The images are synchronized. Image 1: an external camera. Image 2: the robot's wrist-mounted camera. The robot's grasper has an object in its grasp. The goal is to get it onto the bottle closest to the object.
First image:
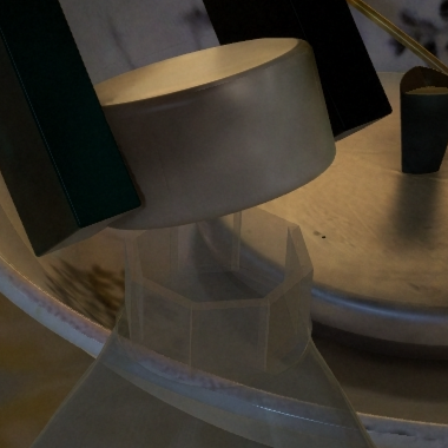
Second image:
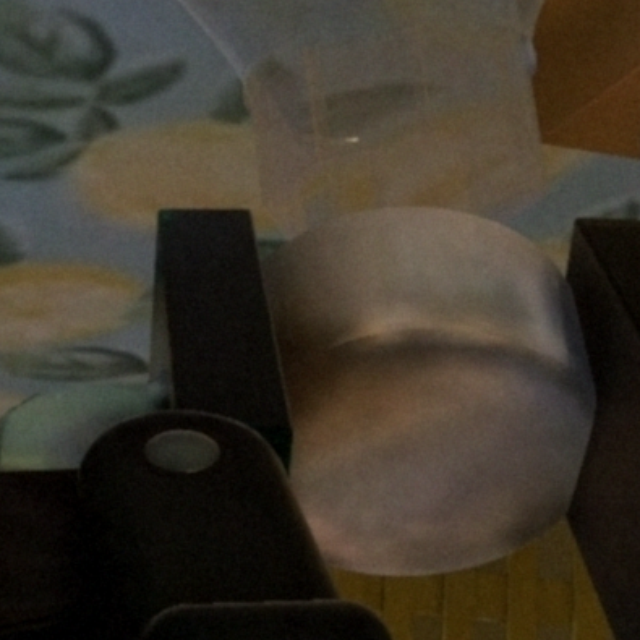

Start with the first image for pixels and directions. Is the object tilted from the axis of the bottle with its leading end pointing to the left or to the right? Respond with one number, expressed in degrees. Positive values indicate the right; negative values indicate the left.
+17.1
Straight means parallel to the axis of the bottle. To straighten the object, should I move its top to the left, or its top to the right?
Top to the right
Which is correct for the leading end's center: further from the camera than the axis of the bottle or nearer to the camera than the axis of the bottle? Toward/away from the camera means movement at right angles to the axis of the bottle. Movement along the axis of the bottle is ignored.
nearer
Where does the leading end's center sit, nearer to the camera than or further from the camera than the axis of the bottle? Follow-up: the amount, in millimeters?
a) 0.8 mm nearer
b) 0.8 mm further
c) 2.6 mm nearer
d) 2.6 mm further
c
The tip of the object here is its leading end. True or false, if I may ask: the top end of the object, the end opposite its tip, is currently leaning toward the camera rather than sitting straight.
False
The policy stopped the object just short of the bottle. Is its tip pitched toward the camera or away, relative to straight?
Its tip is pitched toward the camera.
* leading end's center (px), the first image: x=216, y=189
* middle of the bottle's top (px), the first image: x=217, y=251
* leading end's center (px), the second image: x=396, y=332
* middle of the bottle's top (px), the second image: x=405, y=199
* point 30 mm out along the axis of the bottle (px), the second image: x=455, y=560
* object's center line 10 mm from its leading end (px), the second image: x=409, y=423
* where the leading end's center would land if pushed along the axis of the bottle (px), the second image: x=379, y=211
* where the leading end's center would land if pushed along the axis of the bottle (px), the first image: x=213, y=265
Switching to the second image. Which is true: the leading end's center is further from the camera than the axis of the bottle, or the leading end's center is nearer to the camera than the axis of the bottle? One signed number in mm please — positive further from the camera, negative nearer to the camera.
+1.6
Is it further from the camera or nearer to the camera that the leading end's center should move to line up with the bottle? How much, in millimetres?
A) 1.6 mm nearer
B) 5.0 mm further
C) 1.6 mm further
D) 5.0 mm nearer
A
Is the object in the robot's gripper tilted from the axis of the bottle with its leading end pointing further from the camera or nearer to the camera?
further
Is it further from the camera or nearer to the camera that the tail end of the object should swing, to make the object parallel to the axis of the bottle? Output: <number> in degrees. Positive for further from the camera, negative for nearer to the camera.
+25.6
